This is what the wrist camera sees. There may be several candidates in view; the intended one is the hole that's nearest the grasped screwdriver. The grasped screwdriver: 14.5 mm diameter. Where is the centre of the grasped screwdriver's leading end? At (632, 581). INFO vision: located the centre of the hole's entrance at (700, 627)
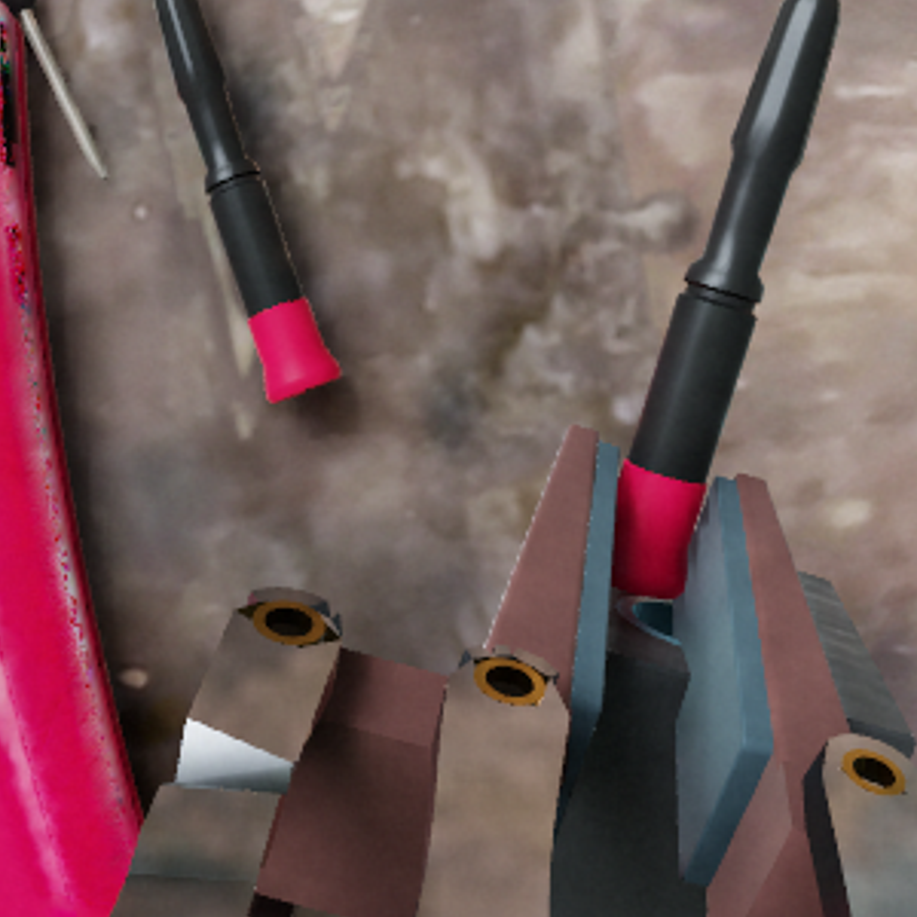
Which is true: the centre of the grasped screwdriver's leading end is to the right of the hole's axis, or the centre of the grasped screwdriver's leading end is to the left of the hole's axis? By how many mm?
10.7 mm left
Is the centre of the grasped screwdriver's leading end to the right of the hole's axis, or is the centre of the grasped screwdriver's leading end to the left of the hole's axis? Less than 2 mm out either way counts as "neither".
left
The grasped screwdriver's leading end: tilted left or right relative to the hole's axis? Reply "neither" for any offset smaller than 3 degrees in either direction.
neither
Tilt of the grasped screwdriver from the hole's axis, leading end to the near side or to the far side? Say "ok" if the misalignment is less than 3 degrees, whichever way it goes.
ok
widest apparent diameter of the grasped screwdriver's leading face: 106 px
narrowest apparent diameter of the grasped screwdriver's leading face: 25 px
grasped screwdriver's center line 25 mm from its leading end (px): (686, 405)
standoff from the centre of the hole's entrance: 3.7 mm
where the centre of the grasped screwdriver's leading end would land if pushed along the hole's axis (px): (625, 605)
